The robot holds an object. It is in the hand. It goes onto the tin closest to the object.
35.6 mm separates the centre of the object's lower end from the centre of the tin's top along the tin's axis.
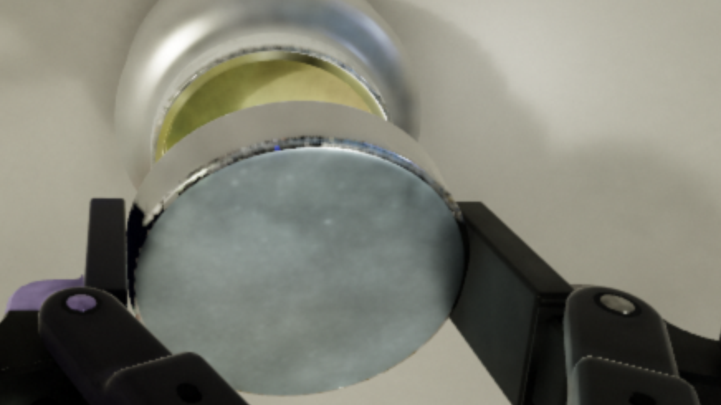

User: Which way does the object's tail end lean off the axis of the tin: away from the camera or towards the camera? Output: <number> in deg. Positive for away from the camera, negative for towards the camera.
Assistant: 11
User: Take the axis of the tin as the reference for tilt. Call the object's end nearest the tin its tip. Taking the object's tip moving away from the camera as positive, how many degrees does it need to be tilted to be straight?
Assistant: 11°
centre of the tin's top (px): [272, 163]
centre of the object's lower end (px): [285, 236]
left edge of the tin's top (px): [152, 184]
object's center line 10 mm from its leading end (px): [294, 270]
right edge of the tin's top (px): [399, 140]
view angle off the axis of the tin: 25°
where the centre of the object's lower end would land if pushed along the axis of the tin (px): [270, 163]
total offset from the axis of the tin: 0 mm
